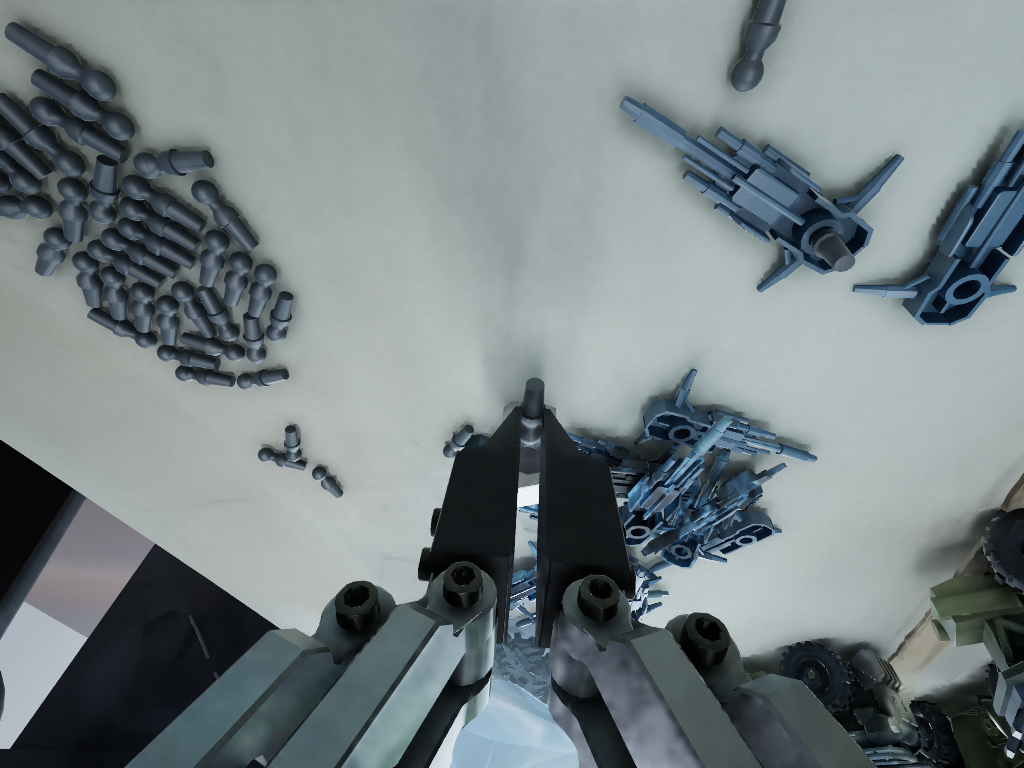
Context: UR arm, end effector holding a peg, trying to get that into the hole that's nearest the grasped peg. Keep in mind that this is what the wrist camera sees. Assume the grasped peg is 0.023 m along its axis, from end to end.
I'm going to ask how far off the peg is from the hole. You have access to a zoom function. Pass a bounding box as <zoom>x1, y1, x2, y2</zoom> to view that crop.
<zoom>460, 350, 600, 490</zoom>
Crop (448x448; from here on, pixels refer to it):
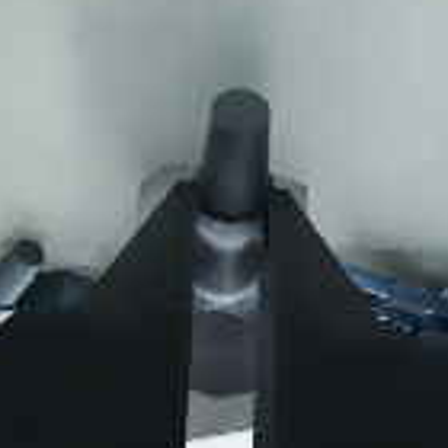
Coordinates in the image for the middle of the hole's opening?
(220, 332)
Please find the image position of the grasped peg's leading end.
(221, 284)
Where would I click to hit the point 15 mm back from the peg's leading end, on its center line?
(233, 176)
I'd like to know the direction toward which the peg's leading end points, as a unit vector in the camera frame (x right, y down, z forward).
[-0.04, 0.67, 0.74]
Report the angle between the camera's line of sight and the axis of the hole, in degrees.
16
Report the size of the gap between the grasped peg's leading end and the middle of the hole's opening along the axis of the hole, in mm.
12
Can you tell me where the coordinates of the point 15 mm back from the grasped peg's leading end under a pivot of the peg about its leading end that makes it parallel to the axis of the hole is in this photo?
(229, 226)
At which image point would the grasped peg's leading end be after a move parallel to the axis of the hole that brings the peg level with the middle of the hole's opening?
(216, 323)
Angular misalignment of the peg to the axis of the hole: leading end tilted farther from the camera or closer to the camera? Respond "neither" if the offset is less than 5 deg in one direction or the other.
closer
